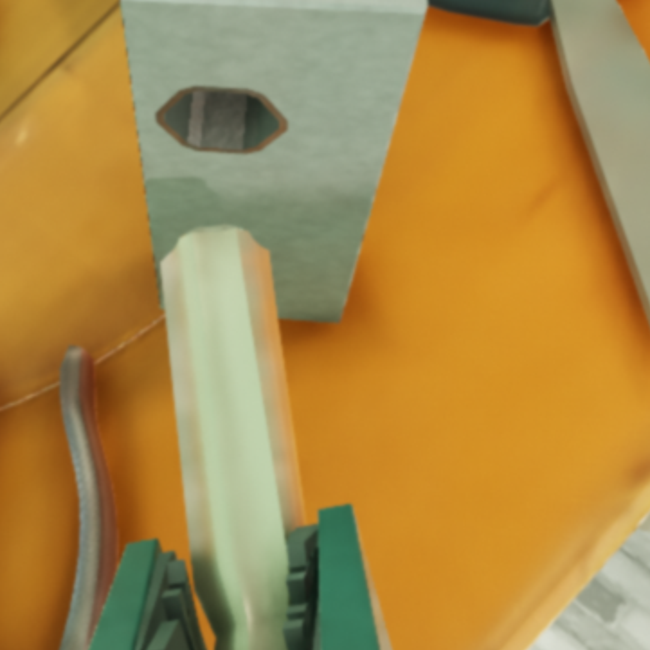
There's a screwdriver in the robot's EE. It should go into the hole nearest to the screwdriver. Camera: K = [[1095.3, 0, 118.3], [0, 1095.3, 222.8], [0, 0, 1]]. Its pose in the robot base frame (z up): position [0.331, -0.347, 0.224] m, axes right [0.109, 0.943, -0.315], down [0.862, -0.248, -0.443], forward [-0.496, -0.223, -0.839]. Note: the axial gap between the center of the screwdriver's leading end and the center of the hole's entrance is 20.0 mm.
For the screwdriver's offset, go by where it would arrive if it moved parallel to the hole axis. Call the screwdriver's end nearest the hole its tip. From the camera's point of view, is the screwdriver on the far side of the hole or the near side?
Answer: The far side
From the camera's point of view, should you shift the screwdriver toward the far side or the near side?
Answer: The near side
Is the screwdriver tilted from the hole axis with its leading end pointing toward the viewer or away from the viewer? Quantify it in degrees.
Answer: 12 degrees away
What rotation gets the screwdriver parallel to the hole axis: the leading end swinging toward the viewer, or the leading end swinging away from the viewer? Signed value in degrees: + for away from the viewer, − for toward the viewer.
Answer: -12
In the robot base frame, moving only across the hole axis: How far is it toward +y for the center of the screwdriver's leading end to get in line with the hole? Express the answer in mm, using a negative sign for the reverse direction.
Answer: 0.1
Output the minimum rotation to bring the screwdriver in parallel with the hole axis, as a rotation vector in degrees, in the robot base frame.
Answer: [2, 8, -13]
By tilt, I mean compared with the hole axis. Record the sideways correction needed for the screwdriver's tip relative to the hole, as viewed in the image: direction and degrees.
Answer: Right, 10°
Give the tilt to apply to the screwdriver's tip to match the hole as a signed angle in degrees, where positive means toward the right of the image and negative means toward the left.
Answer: +10°
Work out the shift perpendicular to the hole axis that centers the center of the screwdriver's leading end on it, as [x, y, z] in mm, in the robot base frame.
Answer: [0.0, 0.1, 1.7]
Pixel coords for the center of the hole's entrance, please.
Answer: (221, 121)
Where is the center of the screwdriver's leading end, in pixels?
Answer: (212, 244)
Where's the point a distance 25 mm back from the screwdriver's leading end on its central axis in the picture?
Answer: (233, 395)
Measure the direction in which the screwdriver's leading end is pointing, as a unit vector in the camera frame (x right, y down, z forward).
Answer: [-0.06, -0.79, 0.61]
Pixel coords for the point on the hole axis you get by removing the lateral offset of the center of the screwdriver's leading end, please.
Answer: (210, 239)
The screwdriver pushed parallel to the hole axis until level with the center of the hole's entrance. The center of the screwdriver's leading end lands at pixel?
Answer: (223, 127)
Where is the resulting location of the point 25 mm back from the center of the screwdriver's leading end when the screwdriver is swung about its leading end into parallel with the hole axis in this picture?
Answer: (197, 409)
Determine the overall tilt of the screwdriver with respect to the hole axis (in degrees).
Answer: 16
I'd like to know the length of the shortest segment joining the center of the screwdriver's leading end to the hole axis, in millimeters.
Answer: 1.7
